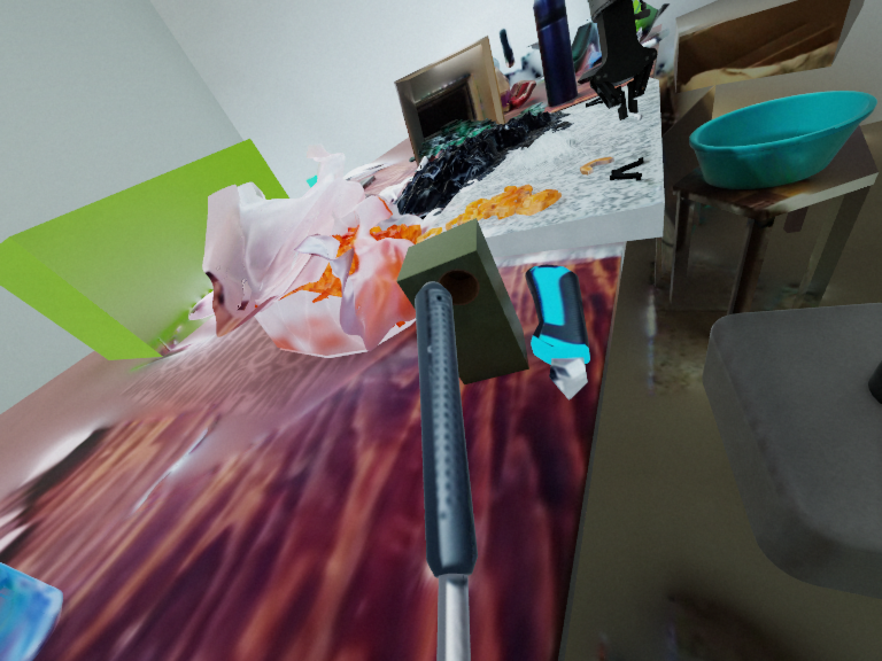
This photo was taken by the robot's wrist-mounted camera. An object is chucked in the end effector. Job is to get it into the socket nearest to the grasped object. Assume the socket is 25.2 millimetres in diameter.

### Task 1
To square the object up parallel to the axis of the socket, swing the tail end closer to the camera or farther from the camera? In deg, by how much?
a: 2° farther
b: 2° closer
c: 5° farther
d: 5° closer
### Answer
d
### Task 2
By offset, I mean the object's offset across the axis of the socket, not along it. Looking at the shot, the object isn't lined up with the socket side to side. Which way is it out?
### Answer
Left
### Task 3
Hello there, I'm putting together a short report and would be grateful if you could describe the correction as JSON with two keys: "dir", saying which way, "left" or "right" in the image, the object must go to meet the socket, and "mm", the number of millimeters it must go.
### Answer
{"dir": "right", "mm": 15.8}
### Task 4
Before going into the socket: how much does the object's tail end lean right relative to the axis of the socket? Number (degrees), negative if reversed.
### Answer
8
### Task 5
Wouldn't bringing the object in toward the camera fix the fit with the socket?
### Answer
Yes
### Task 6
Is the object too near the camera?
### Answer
No
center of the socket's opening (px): (458, 287)
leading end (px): (432, 290)
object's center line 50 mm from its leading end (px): (434, 349)
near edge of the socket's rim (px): (460, 270)
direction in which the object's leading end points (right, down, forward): [-0.04, -0.72, 0.69]
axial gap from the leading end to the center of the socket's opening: 3.4 mm
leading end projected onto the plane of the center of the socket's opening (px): (433, 287)
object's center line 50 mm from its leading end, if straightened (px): (422, 343)
